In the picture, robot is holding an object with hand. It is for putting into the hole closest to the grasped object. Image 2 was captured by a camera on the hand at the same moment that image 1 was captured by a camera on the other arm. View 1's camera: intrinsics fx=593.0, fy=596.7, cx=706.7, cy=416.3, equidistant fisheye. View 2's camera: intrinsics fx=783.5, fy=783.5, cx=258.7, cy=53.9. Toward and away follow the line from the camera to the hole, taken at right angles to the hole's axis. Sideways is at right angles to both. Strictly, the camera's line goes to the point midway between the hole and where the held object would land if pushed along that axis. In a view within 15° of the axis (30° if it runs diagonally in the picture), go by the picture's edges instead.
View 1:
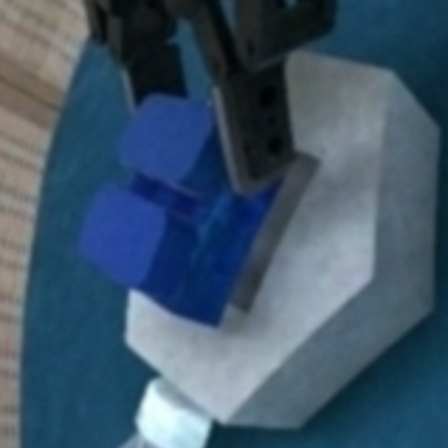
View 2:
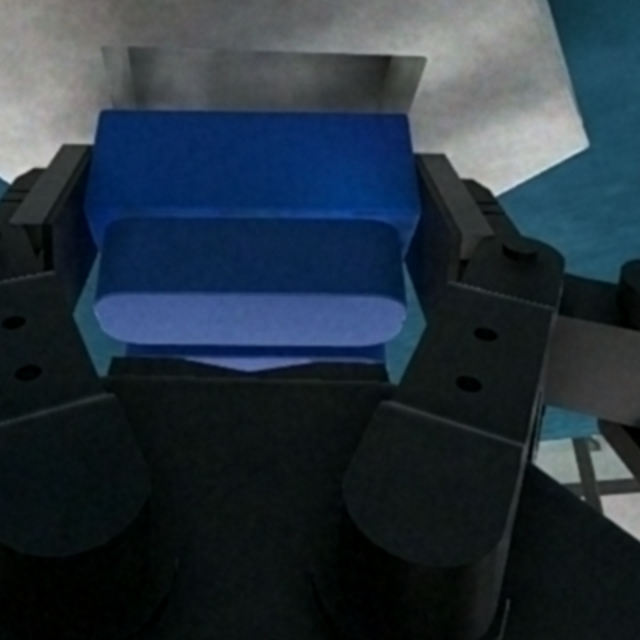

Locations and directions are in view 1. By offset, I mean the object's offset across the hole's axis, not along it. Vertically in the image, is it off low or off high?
Low
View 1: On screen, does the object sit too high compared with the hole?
No
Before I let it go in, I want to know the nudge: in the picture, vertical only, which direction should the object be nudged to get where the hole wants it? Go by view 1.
Up
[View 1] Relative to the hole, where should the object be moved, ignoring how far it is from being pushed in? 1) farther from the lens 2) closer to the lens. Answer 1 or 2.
2
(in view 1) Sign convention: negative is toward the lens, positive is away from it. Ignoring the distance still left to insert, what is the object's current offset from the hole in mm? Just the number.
0.8
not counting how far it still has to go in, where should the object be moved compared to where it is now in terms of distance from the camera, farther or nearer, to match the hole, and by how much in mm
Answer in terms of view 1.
nearer, 0.8 mm
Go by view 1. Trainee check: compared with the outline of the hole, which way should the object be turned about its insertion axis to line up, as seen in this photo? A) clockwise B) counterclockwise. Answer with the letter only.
A
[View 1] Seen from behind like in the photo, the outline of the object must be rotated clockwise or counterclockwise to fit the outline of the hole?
clockwise
